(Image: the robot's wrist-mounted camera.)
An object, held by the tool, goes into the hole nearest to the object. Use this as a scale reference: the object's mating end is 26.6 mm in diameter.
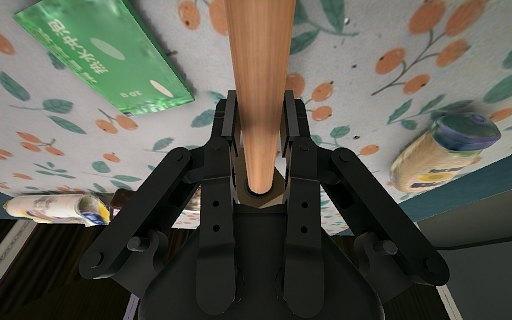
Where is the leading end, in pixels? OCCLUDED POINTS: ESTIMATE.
[260, 182]

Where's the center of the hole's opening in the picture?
[258, 184]

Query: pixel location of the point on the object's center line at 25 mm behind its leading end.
[260, 172]

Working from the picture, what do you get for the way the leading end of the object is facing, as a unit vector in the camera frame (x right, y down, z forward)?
[0.02, 0.54, 0.84]

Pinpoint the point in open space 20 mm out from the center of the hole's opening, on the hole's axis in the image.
[257, 176]

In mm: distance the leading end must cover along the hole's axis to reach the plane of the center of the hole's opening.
4.0 mm

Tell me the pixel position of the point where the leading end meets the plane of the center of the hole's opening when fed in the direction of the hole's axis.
[260, 184]

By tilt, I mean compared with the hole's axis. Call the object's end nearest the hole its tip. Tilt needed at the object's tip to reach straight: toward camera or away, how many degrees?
Toward, 2°

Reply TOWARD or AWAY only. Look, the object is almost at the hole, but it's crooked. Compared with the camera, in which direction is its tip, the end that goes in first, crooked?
AWAY

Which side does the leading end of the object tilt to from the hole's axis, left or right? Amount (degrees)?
Left, 2 degrees

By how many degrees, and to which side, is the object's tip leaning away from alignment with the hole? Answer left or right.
2 degrees, left

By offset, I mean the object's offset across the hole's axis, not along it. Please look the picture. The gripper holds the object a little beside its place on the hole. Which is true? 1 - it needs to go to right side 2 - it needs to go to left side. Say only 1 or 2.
2

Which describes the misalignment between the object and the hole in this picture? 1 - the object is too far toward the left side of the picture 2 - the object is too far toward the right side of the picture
2
